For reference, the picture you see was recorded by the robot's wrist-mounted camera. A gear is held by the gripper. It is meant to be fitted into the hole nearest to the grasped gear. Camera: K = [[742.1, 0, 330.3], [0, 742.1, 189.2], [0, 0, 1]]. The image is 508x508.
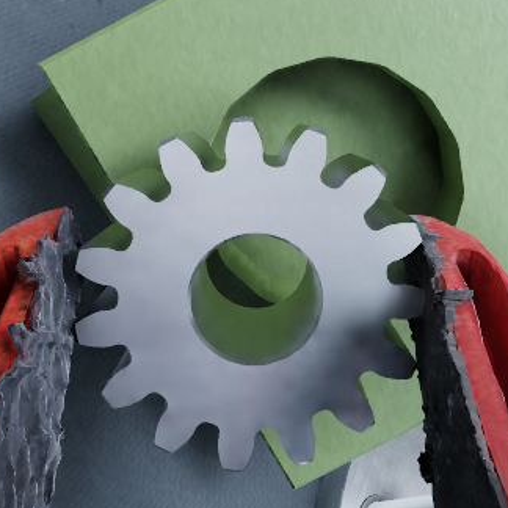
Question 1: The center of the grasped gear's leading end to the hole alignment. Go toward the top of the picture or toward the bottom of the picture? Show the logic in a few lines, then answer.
Leading end at (256, 258), hole at (334, 191)
Gap along the axis ≈ 11.5 mm
Pushed straight in, it lands at (257, 238)
Its miss has a component of 46.0 px toward the bottom of the picture
Scale that way ≈ 5.88 px/mm
Offset = 46.0 / 5.88 = 7.8 mm
Final answer: up
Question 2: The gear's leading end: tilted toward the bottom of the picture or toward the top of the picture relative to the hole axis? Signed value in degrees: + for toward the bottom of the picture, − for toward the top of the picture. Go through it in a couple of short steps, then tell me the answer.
Leading end at (256, 258)
20 mm back along its center line: (256, 289)
If it were straight, that would be at (254, 304)
The difference has a component of 15.0 px toward the top of the picture
At about 7.65 px/mm, that's 15.0 / 7.65 = 2.0 mm
Its tail end leans asin(2.0 / 20) = 6° that way, so its leading end points toward the bottom of the picture
Final answer: 6
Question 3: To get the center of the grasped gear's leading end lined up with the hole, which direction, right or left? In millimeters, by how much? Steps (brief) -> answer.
Leading end at (256, 258), hole at (334, 191)
Gap along the axis ≈ 11.5 mm
Pushed straight in, it lands at (257, 238)
Its miss has a component of 76.8 px left
Scale that way ≈ 6.04 px/mm
Offset = 76.8 / 6.04 = 12.7 mm
Final answer: 12.7 mm right
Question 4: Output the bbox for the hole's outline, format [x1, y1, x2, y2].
[202, 56, 464, 314]
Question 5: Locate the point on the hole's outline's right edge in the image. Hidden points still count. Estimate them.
(464, 189)
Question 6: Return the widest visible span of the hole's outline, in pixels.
263
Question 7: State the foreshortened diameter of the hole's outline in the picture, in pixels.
256
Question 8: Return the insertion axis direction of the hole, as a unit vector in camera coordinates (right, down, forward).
[-0.08, -0.20, 0.98]
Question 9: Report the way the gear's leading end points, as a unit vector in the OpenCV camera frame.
[-0.09, -0.10, 0.99]
